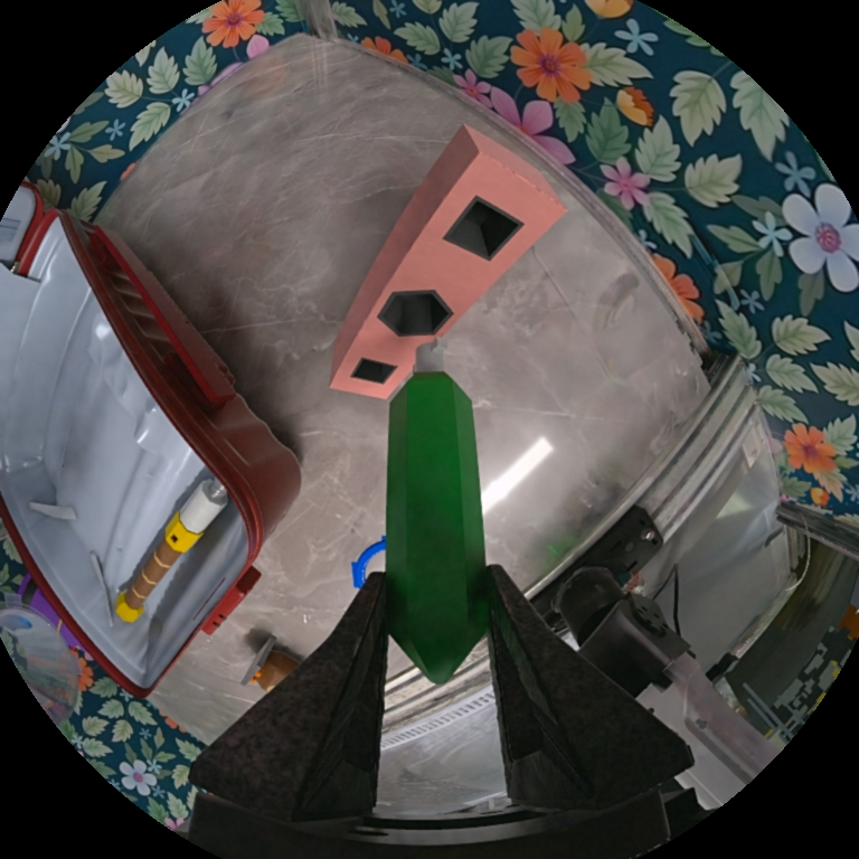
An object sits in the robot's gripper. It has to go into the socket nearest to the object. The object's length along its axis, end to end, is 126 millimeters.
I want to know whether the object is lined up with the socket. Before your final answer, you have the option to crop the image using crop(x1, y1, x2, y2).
crop(260, 240, 670, 650)
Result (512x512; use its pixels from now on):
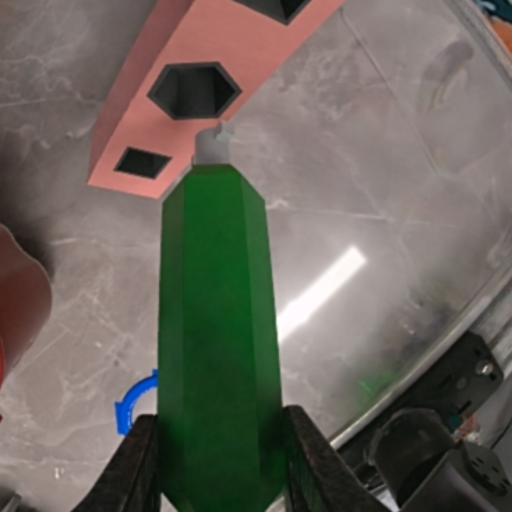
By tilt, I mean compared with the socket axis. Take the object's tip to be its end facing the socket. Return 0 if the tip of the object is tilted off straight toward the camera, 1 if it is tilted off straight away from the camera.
1
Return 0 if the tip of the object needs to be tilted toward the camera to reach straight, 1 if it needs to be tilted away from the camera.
0
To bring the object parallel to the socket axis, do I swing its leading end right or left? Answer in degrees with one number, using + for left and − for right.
1
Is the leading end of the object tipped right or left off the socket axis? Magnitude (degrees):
right, 1°
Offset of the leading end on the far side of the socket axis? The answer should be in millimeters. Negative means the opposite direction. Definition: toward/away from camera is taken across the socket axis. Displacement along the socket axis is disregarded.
-2.1
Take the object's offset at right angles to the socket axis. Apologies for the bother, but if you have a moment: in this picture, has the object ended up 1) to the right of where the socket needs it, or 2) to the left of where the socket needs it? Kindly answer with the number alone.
1
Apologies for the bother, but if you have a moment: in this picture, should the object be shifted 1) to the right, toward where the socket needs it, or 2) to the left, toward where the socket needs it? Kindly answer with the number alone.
2
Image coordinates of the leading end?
(211, 138)
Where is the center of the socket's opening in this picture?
(194, 92)
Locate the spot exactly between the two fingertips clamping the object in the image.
(220, 428)
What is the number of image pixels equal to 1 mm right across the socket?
2.6
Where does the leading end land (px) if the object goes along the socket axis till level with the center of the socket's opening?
(208, 88)
